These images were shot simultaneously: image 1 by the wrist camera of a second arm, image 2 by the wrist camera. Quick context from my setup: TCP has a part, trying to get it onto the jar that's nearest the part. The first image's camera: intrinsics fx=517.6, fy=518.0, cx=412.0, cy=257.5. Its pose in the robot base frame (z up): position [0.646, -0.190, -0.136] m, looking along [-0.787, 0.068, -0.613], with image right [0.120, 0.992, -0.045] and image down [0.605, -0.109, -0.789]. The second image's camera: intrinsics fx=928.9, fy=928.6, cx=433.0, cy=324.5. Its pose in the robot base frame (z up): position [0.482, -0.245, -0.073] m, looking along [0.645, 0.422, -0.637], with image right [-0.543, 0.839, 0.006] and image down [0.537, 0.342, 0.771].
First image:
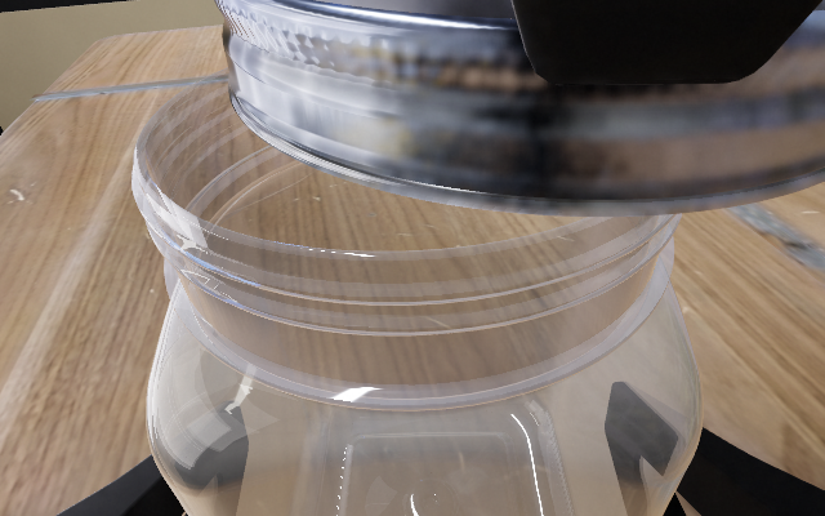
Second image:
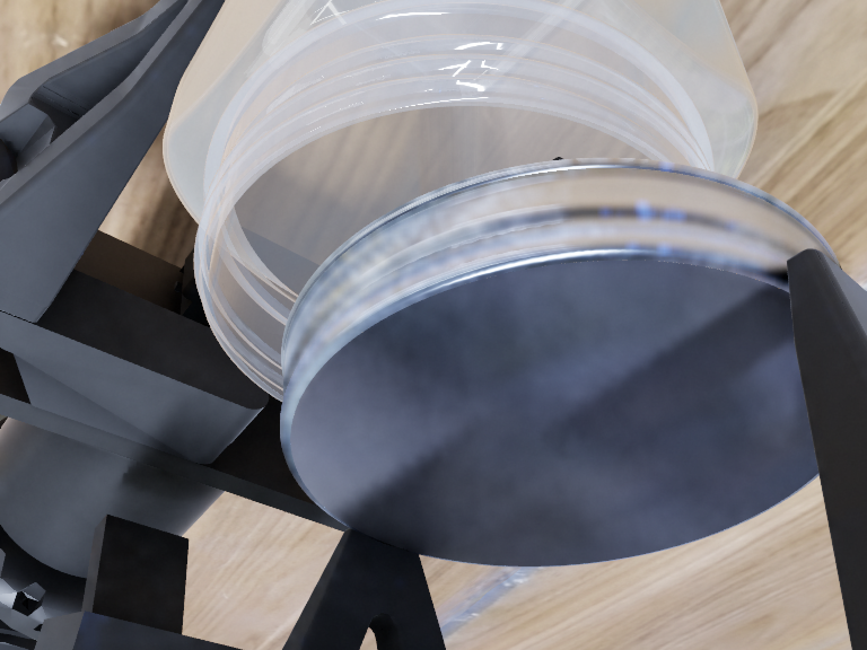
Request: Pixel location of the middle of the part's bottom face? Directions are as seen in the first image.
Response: (526, 62)
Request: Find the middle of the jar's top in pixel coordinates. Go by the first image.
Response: (409, 98)
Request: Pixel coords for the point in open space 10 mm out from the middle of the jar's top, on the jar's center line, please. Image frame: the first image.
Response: (405, 27)
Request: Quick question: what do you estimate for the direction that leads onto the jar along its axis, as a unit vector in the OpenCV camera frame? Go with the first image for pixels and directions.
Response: [0.05, 0.79, 0.61]
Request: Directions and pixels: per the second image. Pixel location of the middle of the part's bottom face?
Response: (558, 365)
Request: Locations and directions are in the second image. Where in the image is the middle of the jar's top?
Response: (460, 310)
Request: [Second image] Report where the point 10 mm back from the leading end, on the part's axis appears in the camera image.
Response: (566, 418)
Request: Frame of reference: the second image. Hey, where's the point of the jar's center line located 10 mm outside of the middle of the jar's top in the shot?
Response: (462, 362)
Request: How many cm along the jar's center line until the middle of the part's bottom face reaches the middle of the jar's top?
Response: 0.36 cm
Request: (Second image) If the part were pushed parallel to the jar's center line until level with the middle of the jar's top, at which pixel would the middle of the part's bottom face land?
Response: (556, 347)
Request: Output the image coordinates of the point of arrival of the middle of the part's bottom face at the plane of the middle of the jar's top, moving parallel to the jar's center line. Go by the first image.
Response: (524, 86)
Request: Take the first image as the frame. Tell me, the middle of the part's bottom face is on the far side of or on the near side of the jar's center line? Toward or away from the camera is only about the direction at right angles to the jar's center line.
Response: far side
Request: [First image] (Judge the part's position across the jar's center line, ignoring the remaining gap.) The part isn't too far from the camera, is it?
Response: Yes, it is.
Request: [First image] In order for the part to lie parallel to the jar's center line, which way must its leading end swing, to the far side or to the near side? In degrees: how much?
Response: 0.4 deg to the far side
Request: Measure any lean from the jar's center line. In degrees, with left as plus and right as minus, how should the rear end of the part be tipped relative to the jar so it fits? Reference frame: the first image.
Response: +1.6°
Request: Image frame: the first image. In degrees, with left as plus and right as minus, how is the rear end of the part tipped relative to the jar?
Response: -1.6°
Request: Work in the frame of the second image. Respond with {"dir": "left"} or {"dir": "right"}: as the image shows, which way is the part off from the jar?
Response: {"dir": "right"}
